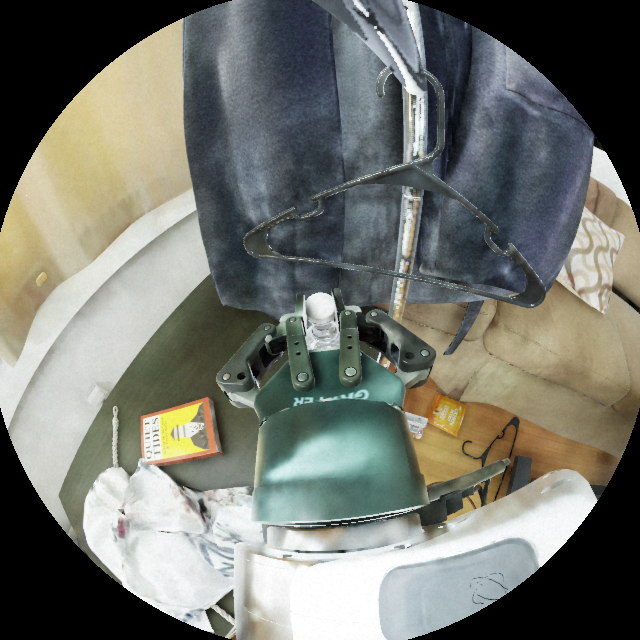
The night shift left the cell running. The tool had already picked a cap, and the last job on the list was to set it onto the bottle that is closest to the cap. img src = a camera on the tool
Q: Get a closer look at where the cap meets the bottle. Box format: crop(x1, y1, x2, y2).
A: crop(260, 270, 360, 370)
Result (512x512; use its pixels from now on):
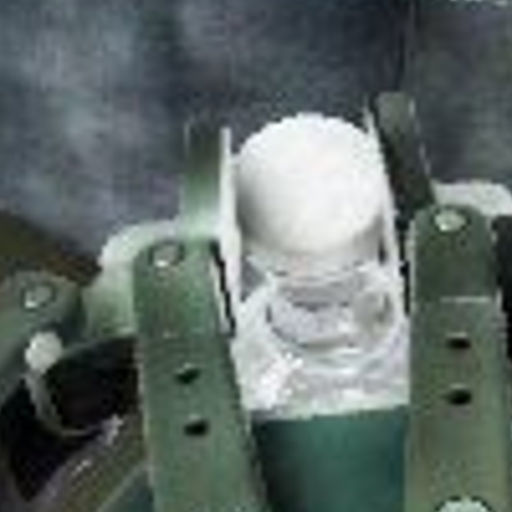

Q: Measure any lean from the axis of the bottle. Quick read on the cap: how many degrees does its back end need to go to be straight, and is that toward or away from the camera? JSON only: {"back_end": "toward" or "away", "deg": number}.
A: {"back_end": "away", "deg": 15}

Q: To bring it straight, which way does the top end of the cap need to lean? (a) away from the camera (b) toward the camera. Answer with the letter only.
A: a
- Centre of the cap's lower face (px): x=312, y=214
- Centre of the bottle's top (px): x=322, y=271
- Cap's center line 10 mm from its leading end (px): x=307, y=186
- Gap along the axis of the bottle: 16.5 mm
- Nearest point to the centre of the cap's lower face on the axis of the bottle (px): x=313, y=212
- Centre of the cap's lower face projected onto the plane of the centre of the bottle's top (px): x=321, y=272
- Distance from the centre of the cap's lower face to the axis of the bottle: 0.4 mm
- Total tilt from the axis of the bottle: 15°
